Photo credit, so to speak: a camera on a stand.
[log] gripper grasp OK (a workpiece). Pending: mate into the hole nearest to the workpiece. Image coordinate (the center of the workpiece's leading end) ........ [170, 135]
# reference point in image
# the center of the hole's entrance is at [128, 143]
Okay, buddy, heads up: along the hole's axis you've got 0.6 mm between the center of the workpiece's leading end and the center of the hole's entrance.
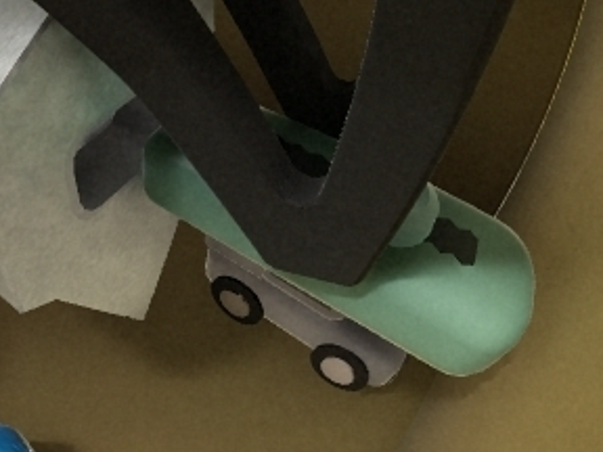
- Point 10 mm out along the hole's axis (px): [179, 166]
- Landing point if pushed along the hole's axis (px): [168, 134]
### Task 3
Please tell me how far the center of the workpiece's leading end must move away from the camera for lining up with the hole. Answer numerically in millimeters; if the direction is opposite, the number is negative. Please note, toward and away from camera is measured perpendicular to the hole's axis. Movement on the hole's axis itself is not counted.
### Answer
-12
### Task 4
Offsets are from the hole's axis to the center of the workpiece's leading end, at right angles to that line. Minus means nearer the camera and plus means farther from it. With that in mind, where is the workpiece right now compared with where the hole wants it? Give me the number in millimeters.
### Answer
+12 mm
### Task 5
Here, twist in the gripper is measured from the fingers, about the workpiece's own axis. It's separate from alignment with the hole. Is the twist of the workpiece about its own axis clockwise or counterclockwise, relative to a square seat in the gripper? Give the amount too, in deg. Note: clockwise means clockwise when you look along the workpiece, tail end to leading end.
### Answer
Counterclockwise, 2 deg
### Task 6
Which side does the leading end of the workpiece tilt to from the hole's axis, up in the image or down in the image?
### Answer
Up
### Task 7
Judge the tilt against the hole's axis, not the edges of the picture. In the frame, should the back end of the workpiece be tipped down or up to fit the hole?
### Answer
up
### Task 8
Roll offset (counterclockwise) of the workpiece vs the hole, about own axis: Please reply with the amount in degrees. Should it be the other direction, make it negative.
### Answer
0
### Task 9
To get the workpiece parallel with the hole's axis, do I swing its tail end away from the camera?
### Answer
No
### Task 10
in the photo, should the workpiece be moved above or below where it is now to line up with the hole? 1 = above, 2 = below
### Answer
2
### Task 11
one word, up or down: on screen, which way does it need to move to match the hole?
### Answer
down
